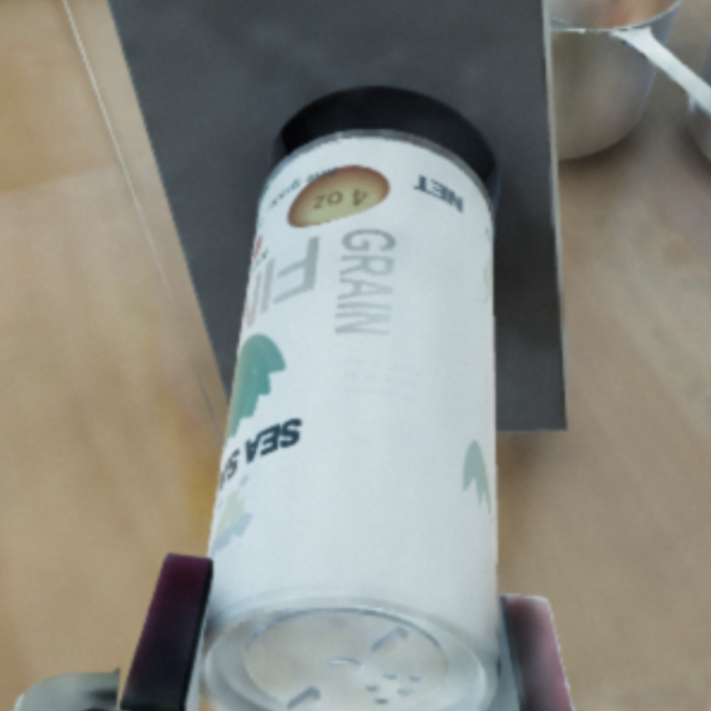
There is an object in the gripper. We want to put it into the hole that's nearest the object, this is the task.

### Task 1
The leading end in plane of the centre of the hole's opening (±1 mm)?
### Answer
no
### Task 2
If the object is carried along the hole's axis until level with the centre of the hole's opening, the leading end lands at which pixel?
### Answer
(381, 183)
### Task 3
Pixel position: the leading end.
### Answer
(375, 221)
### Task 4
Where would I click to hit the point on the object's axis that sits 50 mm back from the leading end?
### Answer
(360, 442)
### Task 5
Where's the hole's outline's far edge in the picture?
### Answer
(369, 272)
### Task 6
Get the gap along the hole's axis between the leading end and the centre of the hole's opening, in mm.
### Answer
11.1 mm
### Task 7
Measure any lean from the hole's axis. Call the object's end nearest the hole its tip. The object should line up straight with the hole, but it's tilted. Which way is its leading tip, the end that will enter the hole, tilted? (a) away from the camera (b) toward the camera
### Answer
b
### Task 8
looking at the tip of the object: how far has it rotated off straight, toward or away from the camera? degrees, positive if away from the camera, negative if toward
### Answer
-3°
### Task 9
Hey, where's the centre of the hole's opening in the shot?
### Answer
(382, 185)
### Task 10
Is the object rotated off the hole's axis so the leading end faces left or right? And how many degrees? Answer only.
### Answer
left, 3 degrees
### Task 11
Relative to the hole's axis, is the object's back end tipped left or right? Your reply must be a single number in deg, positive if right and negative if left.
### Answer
3
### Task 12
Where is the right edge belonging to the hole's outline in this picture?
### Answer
(497, 203)
